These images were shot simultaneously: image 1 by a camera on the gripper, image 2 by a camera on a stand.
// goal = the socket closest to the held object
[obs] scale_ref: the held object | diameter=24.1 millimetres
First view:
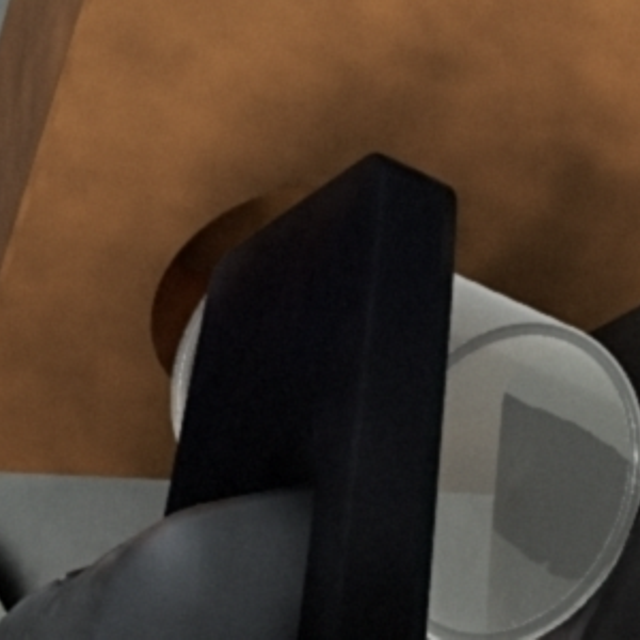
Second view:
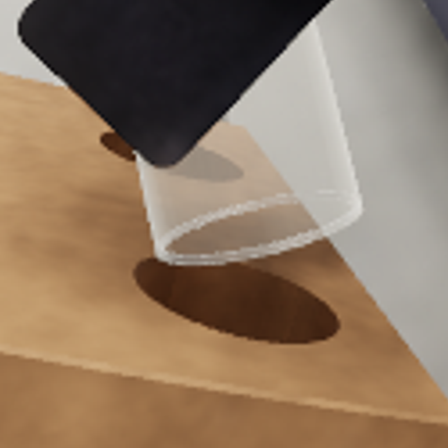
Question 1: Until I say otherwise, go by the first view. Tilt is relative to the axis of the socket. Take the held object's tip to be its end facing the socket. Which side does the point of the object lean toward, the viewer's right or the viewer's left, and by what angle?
The viewer's left, 20°
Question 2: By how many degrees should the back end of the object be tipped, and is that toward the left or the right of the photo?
20°, toward the left.
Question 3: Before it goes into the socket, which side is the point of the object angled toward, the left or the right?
It's angled toward the left.
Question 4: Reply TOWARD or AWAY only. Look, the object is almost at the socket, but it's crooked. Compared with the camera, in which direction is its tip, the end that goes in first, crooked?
AWAY
